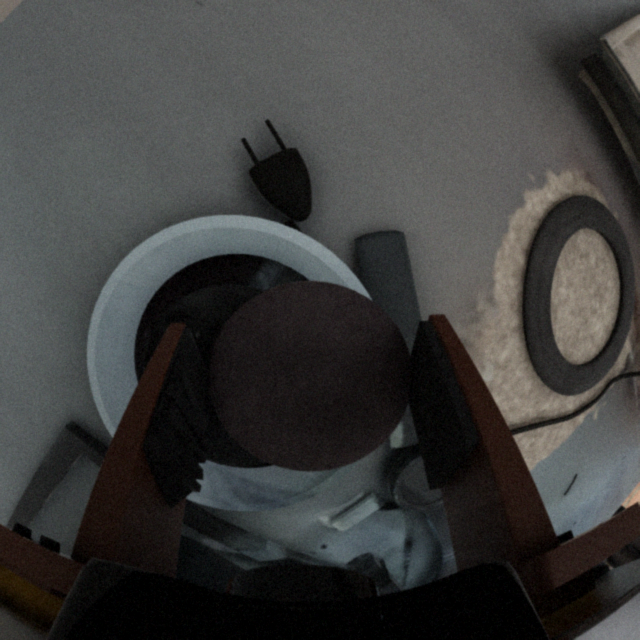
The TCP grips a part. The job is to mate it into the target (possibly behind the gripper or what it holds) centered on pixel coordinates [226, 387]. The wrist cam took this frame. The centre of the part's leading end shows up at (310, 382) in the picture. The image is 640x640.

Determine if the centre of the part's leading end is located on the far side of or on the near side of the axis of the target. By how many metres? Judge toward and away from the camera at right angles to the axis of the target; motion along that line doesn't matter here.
0.0125 m to the near side
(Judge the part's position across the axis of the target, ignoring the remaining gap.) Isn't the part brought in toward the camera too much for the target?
Yes
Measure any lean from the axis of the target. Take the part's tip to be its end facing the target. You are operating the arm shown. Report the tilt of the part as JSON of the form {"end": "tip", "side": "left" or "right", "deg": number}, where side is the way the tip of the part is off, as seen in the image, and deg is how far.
{"end": "tip", "side": "right", "deg": 3.6}
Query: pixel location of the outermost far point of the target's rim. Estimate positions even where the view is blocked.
(211, 500)
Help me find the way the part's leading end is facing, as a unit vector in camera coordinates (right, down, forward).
[-0.03, -0.17, 0.99]
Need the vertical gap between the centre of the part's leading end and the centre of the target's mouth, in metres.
0.0127
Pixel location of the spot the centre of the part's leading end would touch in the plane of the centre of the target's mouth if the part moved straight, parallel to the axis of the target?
(307, 368)
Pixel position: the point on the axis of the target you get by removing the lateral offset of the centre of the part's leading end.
(218, 402)
